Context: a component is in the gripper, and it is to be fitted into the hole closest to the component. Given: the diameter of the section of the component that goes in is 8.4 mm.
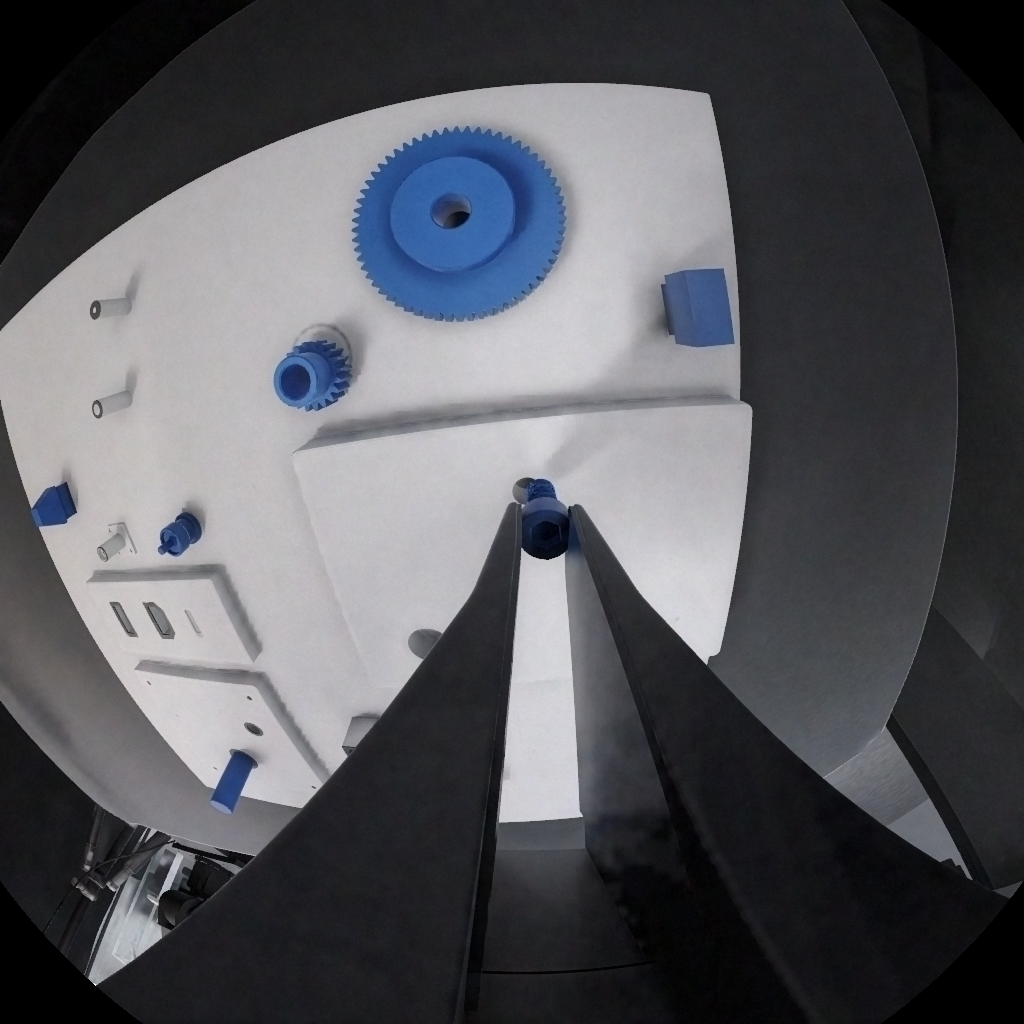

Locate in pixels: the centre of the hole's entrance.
(527, 491)
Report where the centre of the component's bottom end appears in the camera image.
(540, 491)
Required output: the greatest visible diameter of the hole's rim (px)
29 px
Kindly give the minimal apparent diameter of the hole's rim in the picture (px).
27 px
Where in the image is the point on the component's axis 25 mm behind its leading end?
(544, 529)
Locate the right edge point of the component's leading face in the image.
(555, 490)
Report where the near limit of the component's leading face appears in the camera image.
(538, 477)
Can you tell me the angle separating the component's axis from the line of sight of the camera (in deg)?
21°
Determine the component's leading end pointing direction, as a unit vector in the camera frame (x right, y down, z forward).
[0.02, -0.40, 0.92]
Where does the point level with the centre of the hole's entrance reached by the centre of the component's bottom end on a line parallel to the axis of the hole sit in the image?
(538, 480)
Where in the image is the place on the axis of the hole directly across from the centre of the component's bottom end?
(528, 503)
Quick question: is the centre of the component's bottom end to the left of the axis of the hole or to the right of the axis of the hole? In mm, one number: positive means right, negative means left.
+3.8
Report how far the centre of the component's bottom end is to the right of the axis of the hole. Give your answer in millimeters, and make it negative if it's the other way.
+3.8
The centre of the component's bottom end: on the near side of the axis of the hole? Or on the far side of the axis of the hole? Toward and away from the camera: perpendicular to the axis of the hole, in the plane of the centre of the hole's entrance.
Near side
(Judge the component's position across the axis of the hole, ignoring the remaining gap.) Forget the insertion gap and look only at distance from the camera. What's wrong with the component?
Too close to the camera.
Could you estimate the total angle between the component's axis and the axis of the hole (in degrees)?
1°
